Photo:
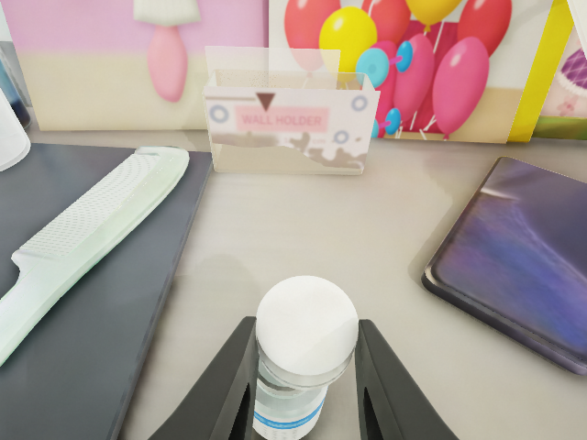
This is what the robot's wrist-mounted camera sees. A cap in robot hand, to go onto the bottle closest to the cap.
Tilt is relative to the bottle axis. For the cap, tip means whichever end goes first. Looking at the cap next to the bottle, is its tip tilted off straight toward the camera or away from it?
Its tip is tilted off away from the camera.
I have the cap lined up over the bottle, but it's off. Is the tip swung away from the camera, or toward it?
Away from the camera.
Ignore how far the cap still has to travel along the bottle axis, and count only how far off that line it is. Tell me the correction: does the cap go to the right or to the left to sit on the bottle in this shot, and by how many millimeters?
To the left, 5.2 millimeters
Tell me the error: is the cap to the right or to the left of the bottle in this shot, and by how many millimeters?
To the right, 5.2 millimeters
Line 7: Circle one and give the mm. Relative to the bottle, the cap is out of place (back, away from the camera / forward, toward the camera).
Back, away from the camera, 1.7 mm
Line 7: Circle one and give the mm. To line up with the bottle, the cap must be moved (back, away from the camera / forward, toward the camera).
Forward, toward the camera, 1.7 mm
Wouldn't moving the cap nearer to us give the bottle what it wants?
Yes
